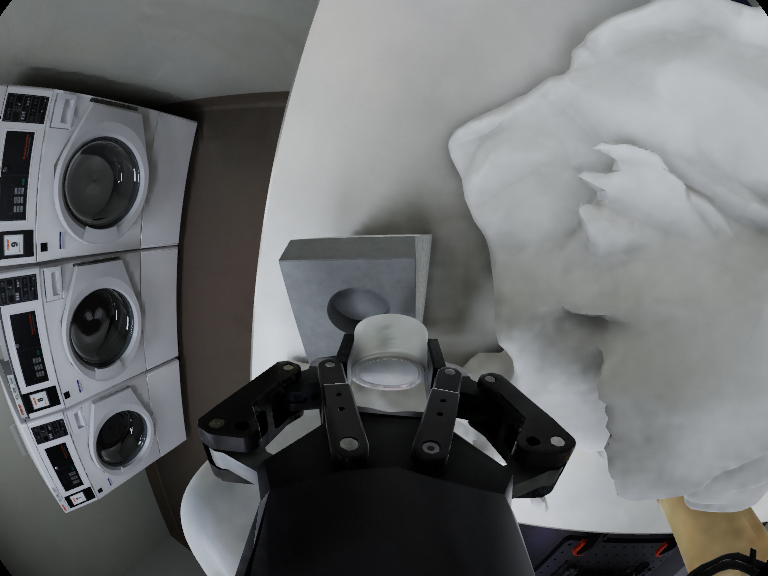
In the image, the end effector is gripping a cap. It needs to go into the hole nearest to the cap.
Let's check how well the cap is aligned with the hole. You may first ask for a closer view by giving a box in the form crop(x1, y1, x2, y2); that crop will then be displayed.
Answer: crop(330, 230, 540, 440)
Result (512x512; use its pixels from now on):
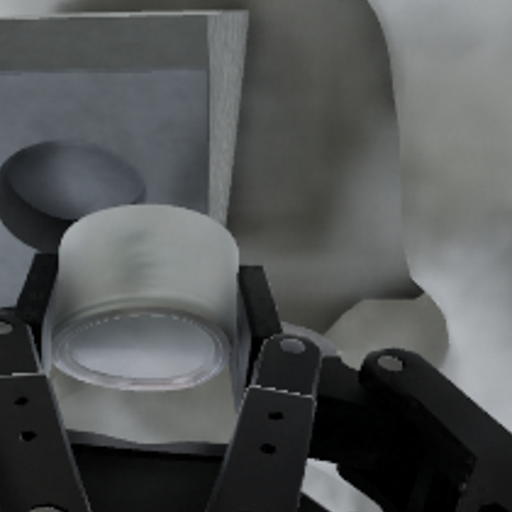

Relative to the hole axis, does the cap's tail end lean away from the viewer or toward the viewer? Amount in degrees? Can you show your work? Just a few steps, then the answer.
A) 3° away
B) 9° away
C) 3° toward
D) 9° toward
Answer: If it were straight, the cap would be seen about 46° from end-on
It's seen about 55° from end-on
Its tail end leans 55 - 46 = 9° away from the viewer, so its leading end points toward the viewer
Final answer: B

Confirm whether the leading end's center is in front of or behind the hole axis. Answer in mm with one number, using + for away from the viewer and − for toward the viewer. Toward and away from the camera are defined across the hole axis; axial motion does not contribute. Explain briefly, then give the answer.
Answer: Leading end at (149, 258), hole at (70, 203)
Gap along the axis ≈ 32.3 mm
Pushed straight in, it lands at (153, 175)
Its miss has a component of 37.0 px toward the viewer
Scale that way ≈ 2.67 px/mm
Offset = 37.0 / 2.67 = 13.9 mm
Final answer: -13.9

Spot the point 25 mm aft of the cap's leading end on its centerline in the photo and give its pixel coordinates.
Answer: (145, 347)

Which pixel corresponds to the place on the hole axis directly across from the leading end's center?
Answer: (57, 286)

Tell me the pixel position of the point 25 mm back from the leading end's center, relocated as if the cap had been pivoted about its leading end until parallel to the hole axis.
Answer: (145, 337)
